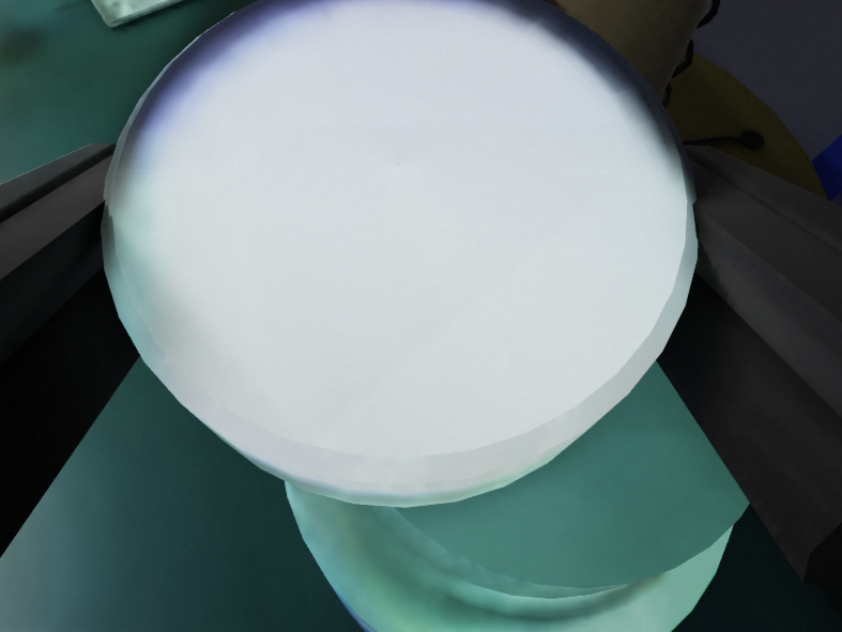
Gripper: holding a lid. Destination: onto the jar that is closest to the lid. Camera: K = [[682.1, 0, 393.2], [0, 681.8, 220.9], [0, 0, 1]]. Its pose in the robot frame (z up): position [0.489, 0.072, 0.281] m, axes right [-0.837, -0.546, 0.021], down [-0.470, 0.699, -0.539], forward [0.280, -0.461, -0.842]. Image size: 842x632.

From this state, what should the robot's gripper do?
Tilt the lid's top 4° to the far side, pivoting on its leading end. Shift the lid 22.4 mm right and 4.6 mm to the near side. Then guide it straight on.
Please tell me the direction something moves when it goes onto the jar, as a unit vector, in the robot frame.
[0.00, 0.00, -1.00]
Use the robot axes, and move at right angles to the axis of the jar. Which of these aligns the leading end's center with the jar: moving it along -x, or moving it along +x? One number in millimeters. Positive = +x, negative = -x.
-22.8
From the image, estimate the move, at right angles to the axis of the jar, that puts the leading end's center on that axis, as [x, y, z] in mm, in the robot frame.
[-22.8, -2.0, 0.0]
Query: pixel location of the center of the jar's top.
(547, 333)
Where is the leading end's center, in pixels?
(398, 244)
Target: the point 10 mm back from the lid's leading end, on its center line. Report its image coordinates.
(398, 208)
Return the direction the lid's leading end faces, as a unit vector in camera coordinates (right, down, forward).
[0.01, 0.48, 0.88]
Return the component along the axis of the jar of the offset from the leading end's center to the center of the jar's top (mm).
5.0
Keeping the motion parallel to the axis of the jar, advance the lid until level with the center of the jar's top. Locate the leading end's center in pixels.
(397, 262)
